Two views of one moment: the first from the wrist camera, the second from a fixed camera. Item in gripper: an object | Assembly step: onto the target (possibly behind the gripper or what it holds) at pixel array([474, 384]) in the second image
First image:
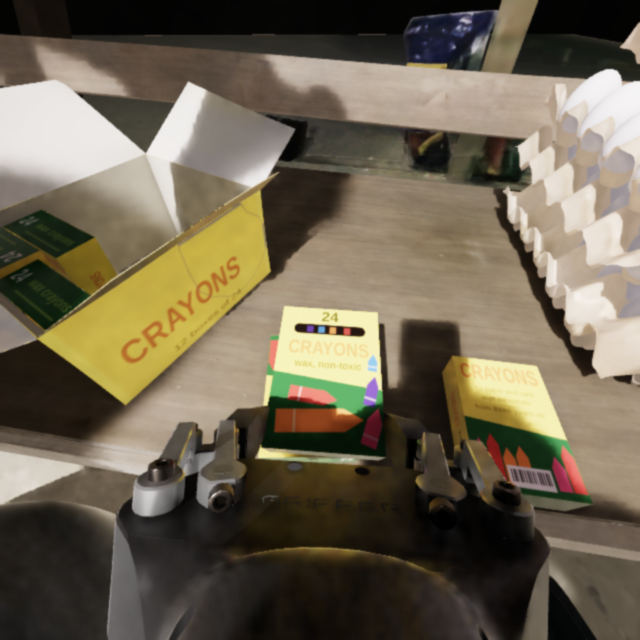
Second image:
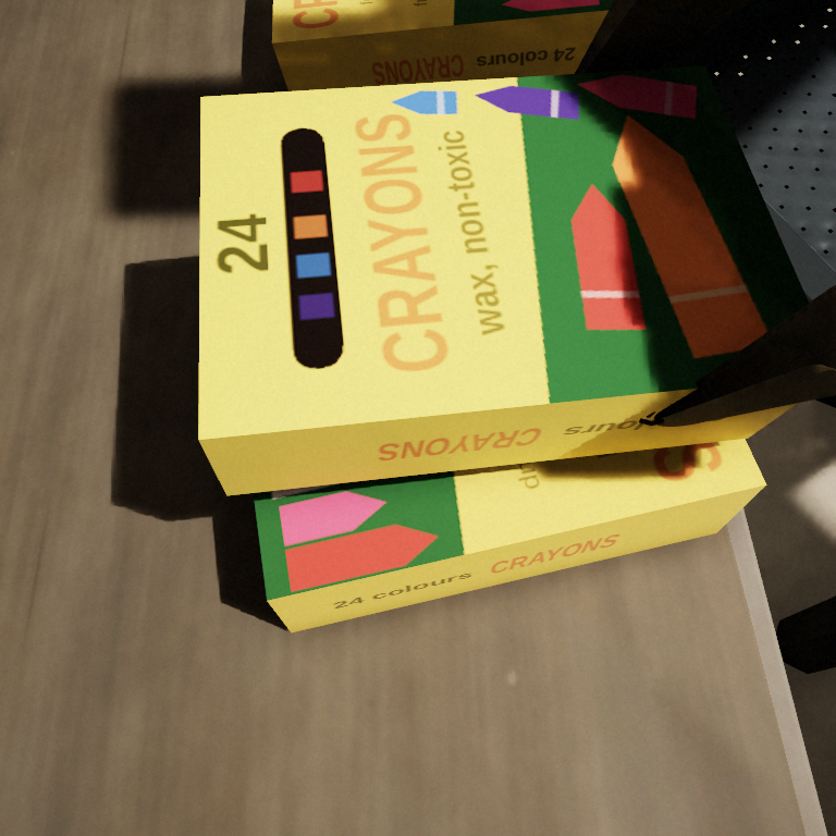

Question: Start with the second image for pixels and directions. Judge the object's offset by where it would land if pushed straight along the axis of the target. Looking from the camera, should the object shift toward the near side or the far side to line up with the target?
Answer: Near side
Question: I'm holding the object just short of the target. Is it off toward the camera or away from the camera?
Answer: It's off away from the camera.
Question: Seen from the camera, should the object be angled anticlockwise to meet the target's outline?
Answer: Yes
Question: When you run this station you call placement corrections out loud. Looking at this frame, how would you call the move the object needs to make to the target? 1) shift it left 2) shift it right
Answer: 2
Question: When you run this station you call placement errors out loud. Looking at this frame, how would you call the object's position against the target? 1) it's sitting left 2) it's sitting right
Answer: 1
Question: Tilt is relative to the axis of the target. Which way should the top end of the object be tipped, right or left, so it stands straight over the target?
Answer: It should be tipped left.
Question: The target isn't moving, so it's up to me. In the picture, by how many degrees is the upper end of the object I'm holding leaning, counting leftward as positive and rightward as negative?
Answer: -5.3°
